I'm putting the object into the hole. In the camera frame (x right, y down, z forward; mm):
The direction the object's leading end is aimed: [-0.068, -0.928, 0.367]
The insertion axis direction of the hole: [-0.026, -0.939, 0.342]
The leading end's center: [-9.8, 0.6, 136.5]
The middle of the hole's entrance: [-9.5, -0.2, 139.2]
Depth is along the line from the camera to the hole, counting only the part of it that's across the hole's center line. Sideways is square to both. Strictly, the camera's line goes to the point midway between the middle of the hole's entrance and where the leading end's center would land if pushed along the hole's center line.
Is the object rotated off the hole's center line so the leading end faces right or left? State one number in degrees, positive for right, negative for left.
-2
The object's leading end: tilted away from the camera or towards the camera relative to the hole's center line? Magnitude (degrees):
2° away
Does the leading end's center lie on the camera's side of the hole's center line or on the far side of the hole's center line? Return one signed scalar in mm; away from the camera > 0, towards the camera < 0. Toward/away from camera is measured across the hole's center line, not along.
-2.1
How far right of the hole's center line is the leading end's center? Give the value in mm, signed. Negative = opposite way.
-0.5
